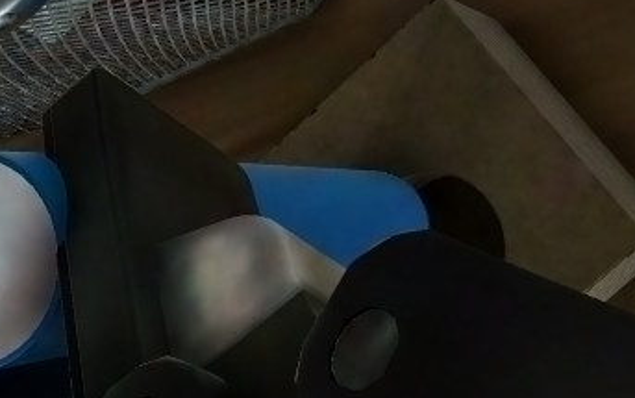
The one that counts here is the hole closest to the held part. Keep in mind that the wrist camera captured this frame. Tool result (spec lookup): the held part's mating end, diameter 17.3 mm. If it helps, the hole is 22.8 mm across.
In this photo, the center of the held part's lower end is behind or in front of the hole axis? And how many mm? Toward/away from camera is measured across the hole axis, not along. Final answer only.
7.2 mm behind
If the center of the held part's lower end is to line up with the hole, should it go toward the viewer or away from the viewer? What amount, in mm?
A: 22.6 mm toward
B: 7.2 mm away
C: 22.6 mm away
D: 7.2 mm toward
D
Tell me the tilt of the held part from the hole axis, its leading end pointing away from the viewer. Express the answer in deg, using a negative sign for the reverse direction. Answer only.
0
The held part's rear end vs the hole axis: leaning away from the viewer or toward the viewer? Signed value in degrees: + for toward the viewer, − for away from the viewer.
0
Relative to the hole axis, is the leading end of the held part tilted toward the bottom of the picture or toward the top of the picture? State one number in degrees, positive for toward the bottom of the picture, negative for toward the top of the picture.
-1
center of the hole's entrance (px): (430,248)
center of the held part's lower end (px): (374,229)
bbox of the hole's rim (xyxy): [359, 171, 504, 326]
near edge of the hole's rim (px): (505,244)
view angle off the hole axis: 18 degrees
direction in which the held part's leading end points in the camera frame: [0.32, 0.09, 0.94]
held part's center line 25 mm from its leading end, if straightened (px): (307,231)
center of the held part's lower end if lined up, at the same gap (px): (421,249)
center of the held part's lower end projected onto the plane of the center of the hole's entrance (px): (384,228)
